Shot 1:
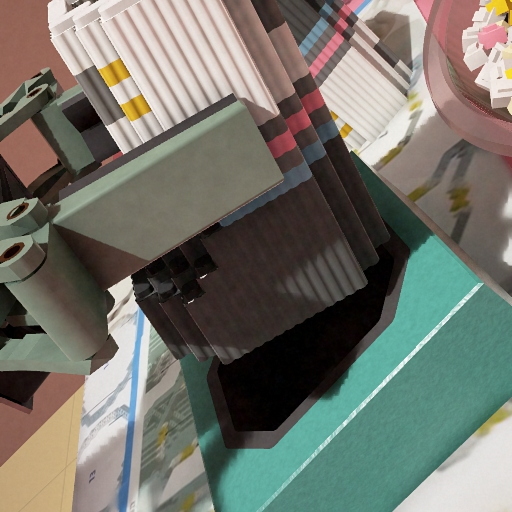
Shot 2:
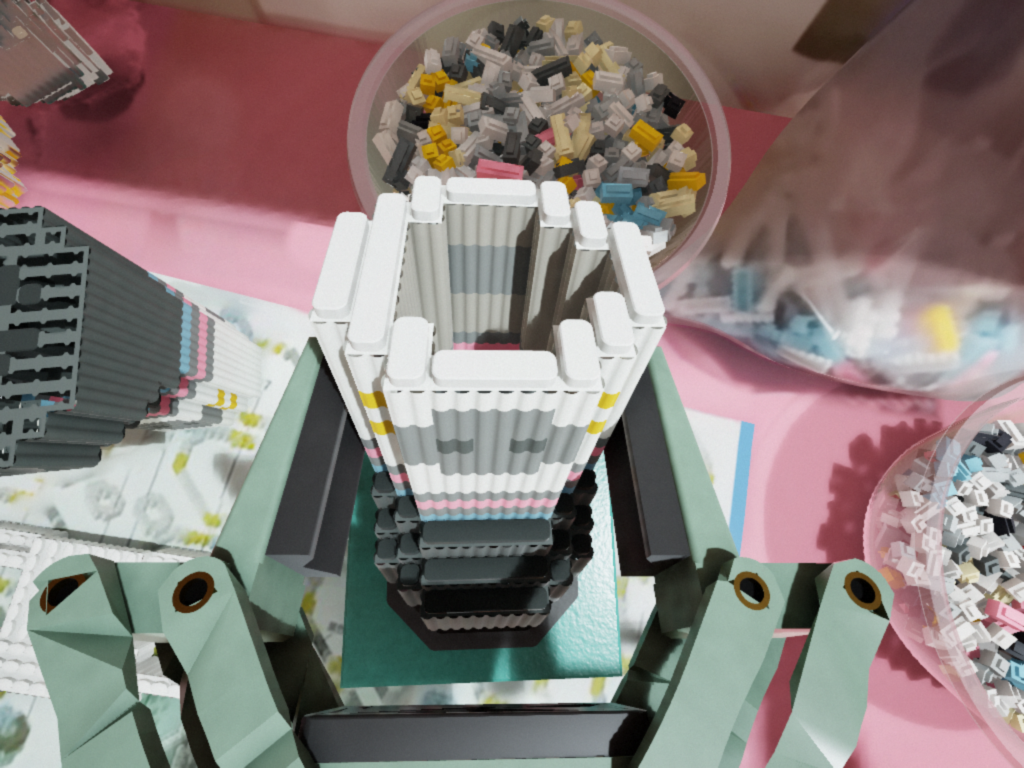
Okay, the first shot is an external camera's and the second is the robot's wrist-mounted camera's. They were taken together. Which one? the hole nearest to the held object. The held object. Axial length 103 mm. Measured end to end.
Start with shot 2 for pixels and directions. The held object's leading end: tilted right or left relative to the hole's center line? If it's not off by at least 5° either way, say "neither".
neither
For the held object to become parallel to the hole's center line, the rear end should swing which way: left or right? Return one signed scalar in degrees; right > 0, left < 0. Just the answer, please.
-1
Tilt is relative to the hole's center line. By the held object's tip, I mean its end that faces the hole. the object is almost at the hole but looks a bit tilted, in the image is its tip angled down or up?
its tip is angled down.
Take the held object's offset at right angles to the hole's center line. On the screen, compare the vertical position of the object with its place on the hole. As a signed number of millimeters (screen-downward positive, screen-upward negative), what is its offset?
-9 mm
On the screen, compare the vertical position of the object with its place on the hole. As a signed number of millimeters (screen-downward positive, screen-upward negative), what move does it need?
+9 mm
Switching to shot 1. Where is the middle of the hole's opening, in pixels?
(297, 320)
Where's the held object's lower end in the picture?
(268, 272)
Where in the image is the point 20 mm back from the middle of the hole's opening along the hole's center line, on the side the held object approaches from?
(255, 293)
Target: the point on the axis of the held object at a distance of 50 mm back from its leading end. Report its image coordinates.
(197, 151)
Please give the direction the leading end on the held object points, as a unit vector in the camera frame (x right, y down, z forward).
[0.43, 0.72, 0.54]
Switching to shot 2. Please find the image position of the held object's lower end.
(484, 506)
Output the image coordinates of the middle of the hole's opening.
(483, 524)
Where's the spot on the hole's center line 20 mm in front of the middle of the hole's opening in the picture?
(482, 531)
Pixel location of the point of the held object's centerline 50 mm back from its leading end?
(487, 445)
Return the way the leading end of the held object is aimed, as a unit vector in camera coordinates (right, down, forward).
[-0.07, 0.56, 0.83]
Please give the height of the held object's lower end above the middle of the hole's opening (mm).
22 mm
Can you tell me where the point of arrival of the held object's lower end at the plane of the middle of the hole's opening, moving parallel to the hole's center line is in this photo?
(484, 502)
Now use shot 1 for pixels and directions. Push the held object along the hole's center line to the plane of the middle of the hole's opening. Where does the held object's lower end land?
(315, 303)
